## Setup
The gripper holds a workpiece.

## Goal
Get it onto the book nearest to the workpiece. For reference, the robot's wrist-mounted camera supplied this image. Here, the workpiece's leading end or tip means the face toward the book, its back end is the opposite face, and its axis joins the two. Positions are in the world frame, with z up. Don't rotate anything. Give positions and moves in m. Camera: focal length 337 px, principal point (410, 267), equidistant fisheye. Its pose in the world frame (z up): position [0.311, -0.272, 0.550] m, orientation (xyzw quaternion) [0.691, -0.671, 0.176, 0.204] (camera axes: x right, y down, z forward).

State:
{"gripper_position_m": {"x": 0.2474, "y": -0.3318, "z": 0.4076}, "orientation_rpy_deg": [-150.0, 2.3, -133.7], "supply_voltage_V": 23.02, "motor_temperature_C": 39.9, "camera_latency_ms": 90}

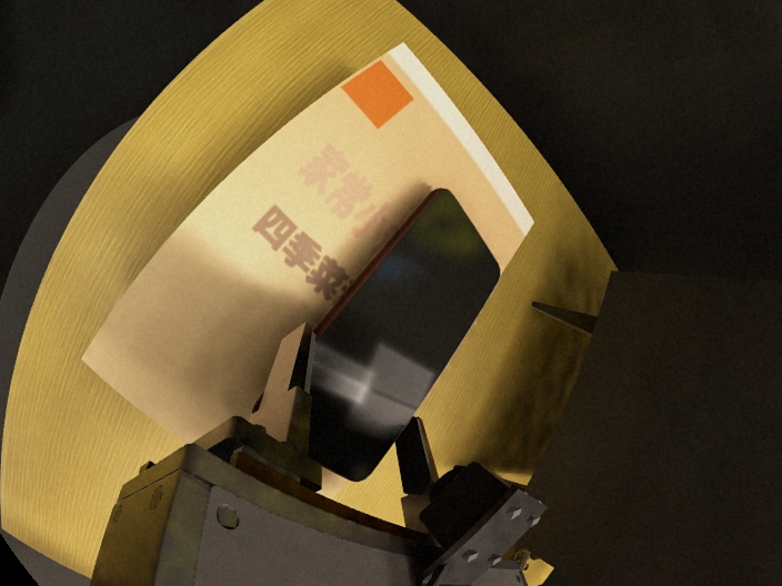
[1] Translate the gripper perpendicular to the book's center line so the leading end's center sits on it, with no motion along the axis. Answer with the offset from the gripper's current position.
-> {"x": 0.0281, "y": 0.0156, "z": 0.0000}
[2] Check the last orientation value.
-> [-150.0, 2.3, -133.7]
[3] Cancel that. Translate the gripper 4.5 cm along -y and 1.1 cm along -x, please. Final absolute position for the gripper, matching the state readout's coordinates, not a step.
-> {"x": 0.2364, "y": -0.3768, "z": 0.4076}
